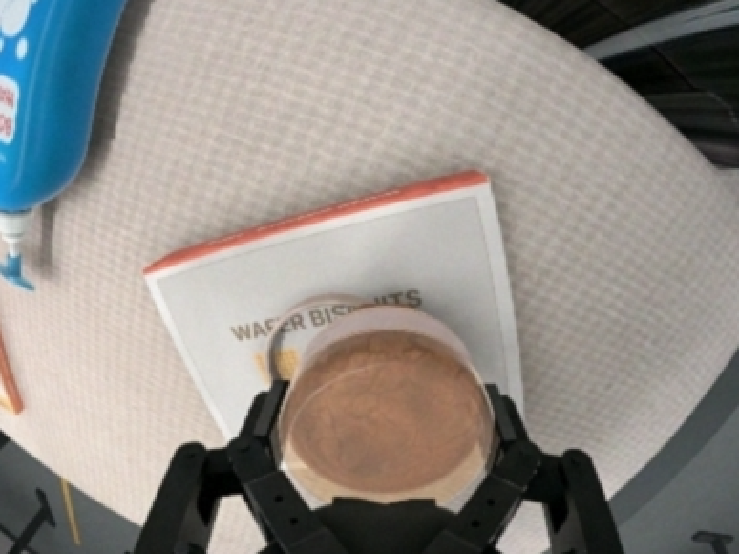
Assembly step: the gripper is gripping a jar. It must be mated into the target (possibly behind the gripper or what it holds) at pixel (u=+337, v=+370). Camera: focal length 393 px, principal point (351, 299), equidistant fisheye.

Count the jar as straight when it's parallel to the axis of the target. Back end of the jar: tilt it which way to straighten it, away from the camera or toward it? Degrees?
Away from the camera, 6.7°
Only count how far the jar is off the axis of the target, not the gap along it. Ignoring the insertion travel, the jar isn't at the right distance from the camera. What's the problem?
It's too close to the camera.
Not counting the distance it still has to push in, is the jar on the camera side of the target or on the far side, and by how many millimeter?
On the camera side, 10 mm.
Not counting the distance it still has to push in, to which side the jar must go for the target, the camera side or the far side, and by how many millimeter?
To the far side, 10 mm.
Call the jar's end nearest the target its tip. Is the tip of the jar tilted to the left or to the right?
The tip is tilted to the left.
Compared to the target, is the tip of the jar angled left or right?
Left.
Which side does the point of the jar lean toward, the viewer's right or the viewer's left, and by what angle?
The viewer's left, 2.1°
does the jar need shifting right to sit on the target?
no
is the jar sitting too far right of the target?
yes
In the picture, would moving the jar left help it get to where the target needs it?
Yes
